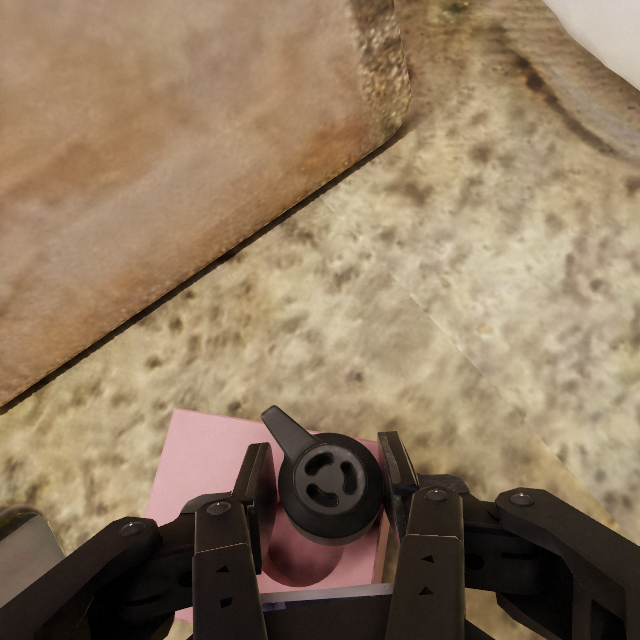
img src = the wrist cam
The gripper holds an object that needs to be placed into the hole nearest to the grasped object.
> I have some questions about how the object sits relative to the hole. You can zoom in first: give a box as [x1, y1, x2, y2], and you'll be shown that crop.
[200, 330, 510, 640]
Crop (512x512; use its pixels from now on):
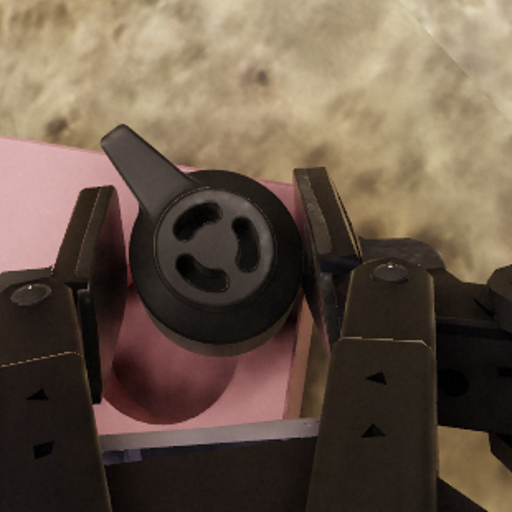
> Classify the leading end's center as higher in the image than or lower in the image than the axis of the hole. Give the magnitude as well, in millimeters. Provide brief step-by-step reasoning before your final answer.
Leading end at (216, 275), hole at (160, 337)
Gap along the axis ≈ 4.7 mm
Pushed straight in, it lands at (220, 276)
Its miss has a component of 60.1 px toward the top of the picture
Scale that way ≈ 5.23 px/mm
Offset = 60.1 / 5.23 = 11.5 mm
So: 11.5 mm higher
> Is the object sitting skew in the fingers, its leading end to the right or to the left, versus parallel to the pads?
left
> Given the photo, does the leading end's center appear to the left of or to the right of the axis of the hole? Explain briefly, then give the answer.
Leading end at (216, 275), hole at (160, 337)
Gap along the axis ≈ 4.7 mm
Pushed straight in, it lands at (220, 276)
Its miss has a component of 60.4 px to the right
Scale that way ≈ 4.86 px/mm
Offset = 60.4 / 4.86 = 12.4 mm
So: right
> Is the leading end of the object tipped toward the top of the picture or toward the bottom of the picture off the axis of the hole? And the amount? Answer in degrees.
5° down
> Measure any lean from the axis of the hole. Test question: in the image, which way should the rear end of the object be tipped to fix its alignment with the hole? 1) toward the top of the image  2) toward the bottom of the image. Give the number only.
2
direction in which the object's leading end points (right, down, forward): [0.01, 0.45, 0.89]
